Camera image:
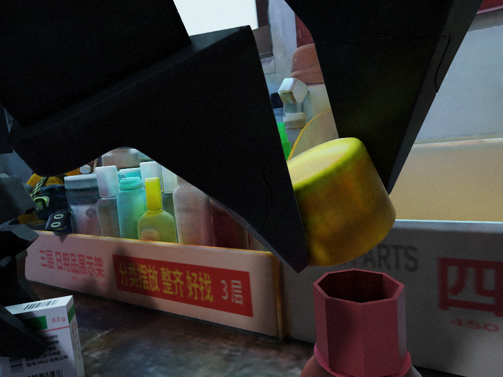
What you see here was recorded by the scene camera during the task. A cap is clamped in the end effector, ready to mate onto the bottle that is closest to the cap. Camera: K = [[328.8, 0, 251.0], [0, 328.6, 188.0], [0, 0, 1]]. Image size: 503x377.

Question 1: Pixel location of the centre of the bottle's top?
(357, 284)

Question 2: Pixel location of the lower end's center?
(343, 234)

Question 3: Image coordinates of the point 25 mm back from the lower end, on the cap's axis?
(307, 167)

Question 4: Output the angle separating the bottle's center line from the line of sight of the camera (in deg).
67°

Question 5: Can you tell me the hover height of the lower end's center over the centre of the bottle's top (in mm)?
18 mm

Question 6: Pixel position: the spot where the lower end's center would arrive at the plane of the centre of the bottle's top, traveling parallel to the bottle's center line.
(346, 287)

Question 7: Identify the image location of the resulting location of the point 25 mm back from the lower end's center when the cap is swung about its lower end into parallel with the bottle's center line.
(339, 155)

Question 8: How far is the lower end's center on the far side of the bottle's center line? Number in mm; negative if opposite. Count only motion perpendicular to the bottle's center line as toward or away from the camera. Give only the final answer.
-3

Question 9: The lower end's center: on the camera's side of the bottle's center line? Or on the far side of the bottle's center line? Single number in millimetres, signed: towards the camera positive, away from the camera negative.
3

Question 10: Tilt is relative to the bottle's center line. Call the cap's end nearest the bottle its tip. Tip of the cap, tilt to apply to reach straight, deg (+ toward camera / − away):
16°

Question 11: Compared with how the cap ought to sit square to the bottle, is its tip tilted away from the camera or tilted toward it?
Away from the camera

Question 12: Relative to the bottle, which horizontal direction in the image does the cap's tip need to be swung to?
Left
